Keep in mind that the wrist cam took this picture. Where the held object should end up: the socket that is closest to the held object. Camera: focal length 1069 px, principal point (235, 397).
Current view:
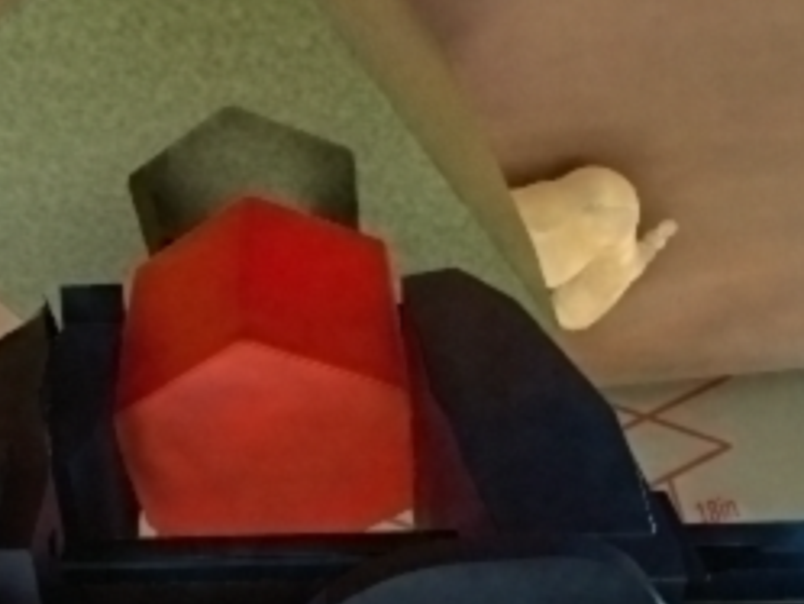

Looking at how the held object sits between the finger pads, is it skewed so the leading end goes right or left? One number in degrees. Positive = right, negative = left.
0
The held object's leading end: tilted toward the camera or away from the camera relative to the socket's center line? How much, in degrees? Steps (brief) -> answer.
If it were straight, the held object would be seen about 37° from end-on
It's seen about 38° from end-on
Its rear end leans 38 - 37 = 1° away from the camera, so its leading end points toward the camera
Final answer: toward, 1°
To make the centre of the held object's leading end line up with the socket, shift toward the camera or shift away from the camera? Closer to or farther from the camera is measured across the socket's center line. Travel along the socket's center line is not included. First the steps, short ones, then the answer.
Leading end at (267, 312), socket at (247, 219)
Gap along the axis ≈ 24.4 mm
Pushed straight in, it lands at (268, 208)
Its miss has a component of 11.5 px toward the camera
Scale that way ≈ 6.05 px/mm
Offset = 11.5 / 6.05 = 1.9 mm
Final answer: away
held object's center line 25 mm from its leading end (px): (267, 456)
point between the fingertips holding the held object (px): (268, 366)
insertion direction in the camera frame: [0.03, -0.67, 0.75]
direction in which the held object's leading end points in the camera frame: [0.02, -0.68, 0.74]
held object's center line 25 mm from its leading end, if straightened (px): (266, 453)
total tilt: 1°
